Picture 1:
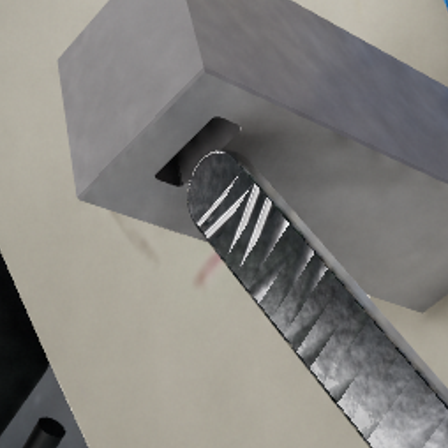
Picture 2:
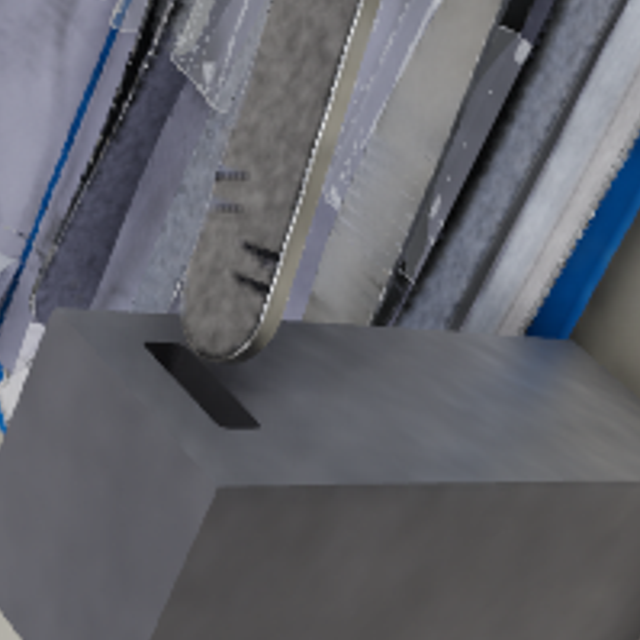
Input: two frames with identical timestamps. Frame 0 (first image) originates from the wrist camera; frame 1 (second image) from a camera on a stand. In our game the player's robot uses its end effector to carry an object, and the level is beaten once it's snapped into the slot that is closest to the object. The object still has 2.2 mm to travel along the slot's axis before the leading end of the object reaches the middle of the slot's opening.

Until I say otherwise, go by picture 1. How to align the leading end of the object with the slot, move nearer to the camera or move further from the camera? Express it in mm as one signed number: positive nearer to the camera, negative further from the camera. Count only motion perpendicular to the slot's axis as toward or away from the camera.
0.1
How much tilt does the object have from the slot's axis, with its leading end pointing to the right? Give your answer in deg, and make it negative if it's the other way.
-19
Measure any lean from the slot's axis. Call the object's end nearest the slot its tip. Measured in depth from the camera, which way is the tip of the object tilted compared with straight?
Away from the camera
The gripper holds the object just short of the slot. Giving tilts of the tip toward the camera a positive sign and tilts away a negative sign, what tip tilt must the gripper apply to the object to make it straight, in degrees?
+7°
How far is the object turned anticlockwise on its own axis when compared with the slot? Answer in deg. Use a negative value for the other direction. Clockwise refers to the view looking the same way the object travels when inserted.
2
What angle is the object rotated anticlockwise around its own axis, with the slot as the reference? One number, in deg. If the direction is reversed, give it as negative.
2
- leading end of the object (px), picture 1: (200, 167)
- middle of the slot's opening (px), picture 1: (197, 152)
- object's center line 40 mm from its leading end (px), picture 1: (402, 410)
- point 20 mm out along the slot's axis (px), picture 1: (231, 292)
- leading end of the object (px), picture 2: (213, 361)
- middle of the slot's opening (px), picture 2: (201, 384)
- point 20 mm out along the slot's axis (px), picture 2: (302, 156)
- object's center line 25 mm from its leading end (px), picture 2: (310, 48)
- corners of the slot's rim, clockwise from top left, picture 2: (139, 341), (183, 343), (265, 429), (220, 428)
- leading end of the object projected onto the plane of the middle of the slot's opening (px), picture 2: (202, 385)
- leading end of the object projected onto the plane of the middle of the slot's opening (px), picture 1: (197, 153)
